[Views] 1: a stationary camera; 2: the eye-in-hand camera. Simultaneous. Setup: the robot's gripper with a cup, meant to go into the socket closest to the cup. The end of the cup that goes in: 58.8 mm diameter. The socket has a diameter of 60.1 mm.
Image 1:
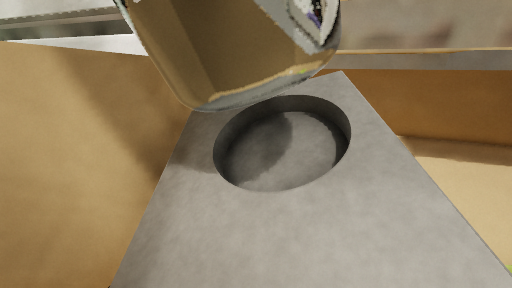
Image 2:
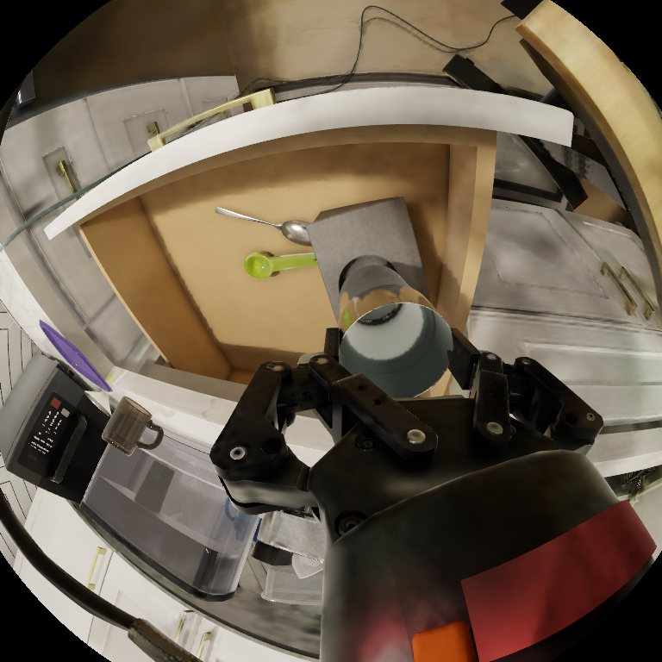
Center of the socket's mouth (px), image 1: (275, 132)
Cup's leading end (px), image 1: (258, 80)
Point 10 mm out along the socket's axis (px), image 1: (270, 114)
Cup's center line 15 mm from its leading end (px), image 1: (244, 37)
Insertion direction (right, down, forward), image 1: [0.29, 0.70, 0.66]
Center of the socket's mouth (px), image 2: (369, 286)
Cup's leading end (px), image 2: (372, 295)
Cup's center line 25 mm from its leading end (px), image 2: (377, 306)
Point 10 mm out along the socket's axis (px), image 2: (370, 288)
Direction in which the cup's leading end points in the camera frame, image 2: [-0.01, -0.47, 0.88]
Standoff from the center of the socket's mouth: 23.4 mm
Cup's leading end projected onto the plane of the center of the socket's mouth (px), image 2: (371, 289)
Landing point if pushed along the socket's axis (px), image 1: (272, 127)
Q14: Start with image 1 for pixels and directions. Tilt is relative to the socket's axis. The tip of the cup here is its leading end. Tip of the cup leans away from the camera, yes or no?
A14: No
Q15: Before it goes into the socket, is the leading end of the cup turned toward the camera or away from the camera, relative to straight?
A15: toward
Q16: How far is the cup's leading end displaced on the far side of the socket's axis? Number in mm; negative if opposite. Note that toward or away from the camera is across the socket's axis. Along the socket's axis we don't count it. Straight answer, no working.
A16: 3.9
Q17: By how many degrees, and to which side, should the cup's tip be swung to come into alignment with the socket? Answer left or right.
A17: 3 degrees, left
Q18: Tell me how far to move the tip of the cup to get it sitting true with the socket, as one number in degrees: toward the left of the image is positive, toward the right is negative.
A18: 3°
